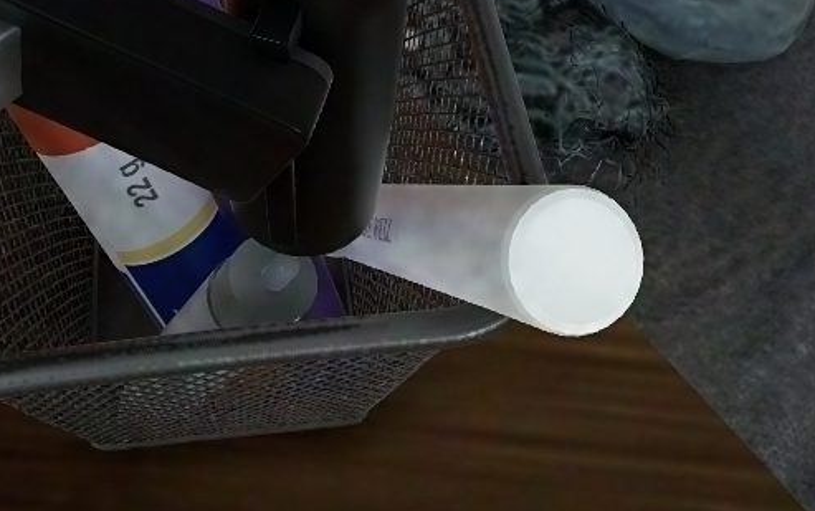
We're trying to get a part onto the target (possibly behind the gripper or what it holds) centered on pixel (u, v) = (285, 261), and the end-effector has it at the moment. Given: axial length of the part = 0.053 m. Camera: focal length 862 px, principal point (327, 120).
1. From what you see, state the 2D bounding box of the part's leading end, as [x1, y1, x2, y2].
[228, 125, 378, 257]
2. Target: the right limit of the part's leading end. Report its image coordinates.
(379, 191)
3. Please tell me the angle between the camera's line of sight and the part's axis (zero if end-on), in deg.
28 degrees
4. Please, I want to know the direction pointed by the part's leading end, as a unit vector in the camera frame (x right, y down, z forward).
[-0.05, 0.54, 0.84]
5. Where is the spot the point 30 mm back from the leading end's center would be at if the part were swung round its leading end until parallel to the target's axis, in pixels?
(313, 31)
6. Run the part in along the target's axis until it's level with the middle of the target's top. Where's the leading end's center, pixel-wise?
(299, 264)
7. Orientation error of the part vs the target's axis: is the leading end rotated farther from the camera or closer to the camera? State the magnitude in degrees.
Farther, 1 degree
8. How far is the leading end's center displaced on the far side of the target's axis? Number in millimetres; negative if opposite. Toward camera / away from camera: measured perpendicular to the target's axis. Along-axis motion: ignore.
0
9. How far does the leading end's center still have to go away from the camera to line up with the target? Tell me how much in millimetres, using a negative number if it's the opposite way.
0
